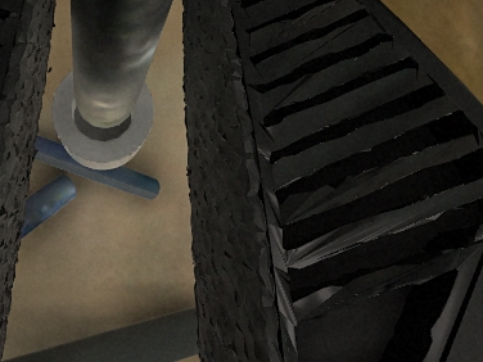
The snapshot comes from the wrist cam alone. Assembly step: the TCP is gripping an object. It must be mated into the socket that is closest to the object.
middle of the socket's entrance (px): (102,109)
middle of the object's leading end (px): (104,101)
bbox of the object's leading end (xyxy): [76, 73, 132, 129]
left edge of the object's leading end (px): (75,100)
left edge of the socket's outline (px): (71,109)
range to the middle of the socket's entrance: 14.0 cm

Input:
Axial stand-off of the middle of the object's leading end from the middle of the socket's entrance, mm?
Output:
Unclear when looking along the axis: roughly 2 to 17 mm. A look from the side would settle it.
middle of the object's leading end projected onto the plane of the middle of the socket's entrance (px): (104,108)

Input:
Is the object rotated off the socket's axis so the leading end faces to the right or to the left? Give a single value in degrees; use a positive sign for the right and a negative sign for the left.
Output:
-2.0

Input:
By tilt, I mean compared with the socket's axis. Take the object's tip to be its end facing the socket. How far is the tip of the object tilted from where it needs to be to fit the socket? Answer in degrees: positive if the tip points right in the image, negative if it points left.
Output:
-2.0°

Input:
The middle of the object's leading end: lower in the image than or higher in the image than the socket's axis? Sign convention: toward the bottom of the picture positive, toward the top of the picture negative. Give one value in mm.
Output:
0

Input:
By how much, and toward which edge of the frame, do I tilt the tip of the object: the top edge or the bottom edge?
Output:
5.2° toward the top edge

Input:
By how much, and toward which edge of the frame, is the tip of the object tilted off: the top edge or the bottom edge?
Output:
5.2° toward the bottom edge
